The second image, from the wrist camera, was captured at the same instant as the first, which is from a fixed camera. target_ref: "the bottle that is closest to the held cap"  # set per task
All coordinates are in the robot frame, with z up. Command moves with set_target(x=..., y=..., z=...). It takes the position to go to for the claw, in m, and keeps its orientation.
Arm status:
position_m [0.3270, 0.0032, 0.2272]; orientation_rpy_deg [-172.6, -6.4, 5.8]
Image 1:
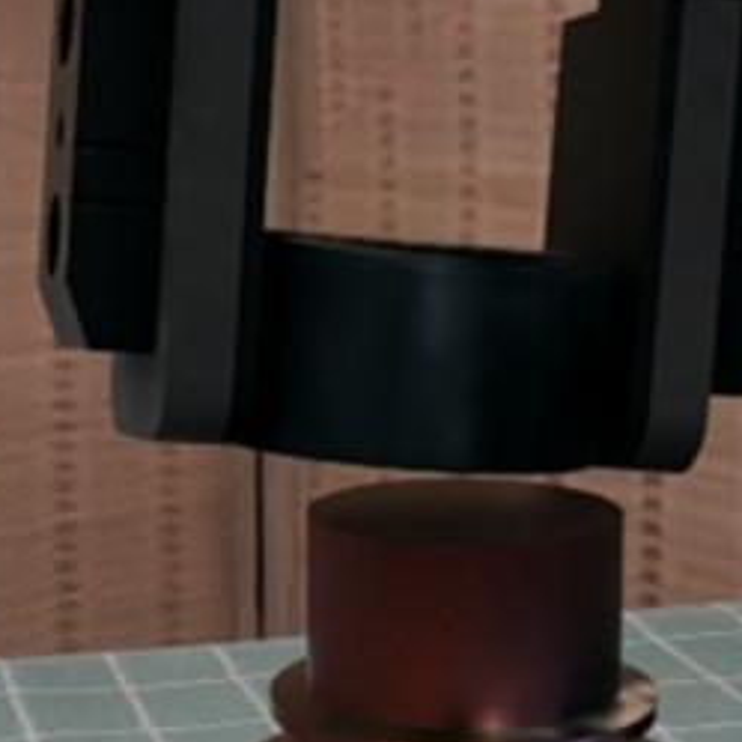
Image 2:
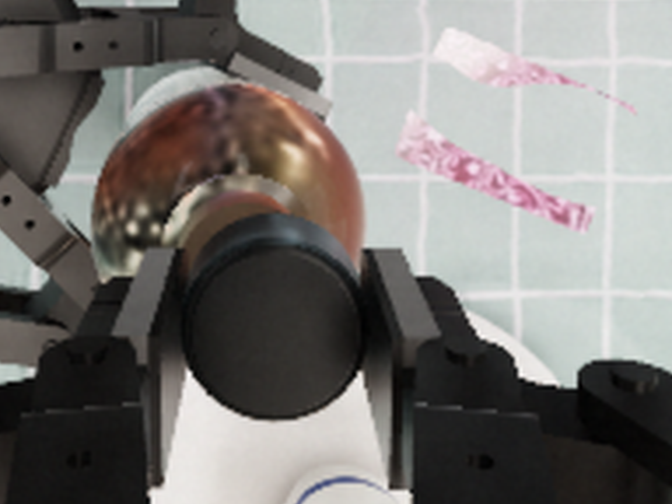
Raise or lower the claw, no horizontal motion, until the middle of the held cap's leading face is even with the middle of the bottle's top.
set_target(x=0.3270, y=0.0032, z=0.2228)
